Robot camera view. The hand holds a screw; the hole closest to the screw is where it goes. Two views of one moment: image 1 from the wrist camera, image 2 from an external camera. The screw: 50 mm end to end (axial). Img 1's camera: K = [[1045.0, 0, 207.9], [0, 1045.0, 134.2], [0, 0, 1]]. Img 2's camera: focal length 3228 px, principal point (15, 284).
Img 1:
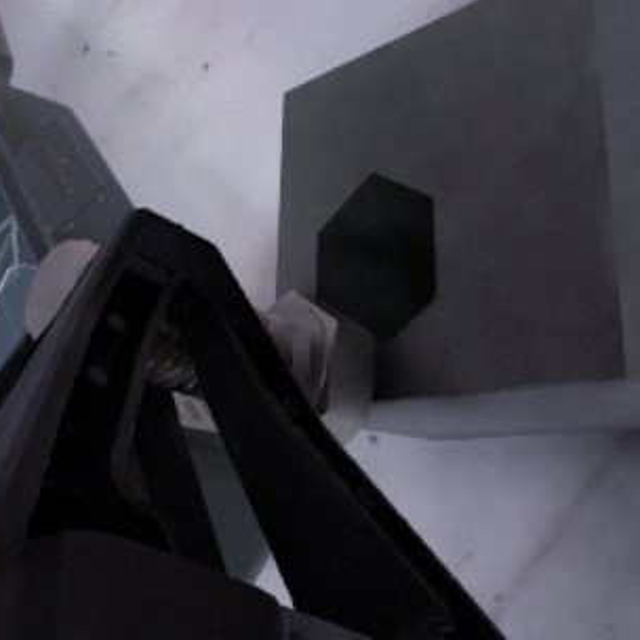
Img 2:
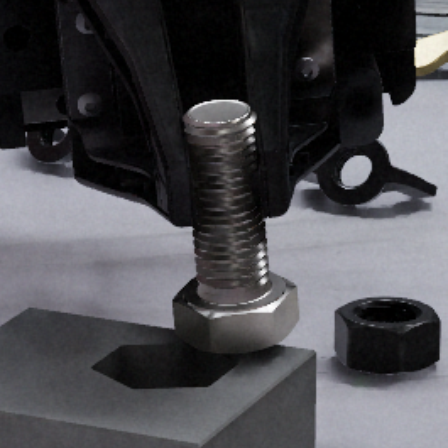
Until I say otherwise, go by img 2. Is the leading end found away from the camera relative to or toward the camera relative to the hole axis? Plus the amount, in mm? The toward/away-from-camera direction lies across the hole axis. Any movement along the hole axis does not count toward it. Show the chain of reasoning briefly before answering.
Img 2: leading end at (237, 331), hole at (164, 365)
Img 1: leading end at (322, 387), hole at (371, 262)
Let g be the gap along the axis, d the offset away from img 2's camera, and s the offset to the right in img 2
s ≈ 15.4 mm
In img 2 it looks 7.2 mm out along the axis: 0.94 g + 0.34 d = 7.2
In img 1 it looks 2.6 mm out along the axis: 0.75 g - 0.46 d + 0.47 s = 2.6
Solving: g = 2.5 mm, d = 14.2 mm
Answer: Away, 14.2 mm
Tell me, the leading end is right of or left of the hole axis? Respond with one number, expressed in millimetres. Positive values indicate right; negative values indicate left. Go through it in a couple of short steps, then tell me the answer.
Leading end at (237, 331), hole at (164, 365)
Gap along the axis ≈ 2.6 mm
Pushed straight in, it lands at (237, 342)
Its miss has a component of 73.4 px right
Scale that way ≈ 4.77 px/mm
Offset = 73.4 / 4.77 = 15.4 mm
Answer: 15.4
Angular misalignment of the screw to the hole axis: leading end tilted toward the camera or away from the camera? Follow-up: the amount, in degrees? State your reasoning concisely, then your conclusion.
If it were straight, the screw would be seen about 71° from end-on
It's seen about 65° from end-on
Its rear end leans 71 - 65 = 6° toward the camera, so its leading end points away from the camera
Answer: Away, 6°
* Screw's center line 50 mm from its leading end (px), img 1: (51, 289)
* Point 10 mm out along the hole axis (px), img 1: (324, 250)
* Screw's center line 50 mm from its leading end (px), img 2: (218, 111)
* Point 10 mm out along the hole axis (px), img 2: (164, 320)
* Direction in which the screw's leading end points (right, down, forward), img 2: [0.11, 0.91, 0.41]
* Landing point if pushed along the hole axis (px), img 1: (335, 389)
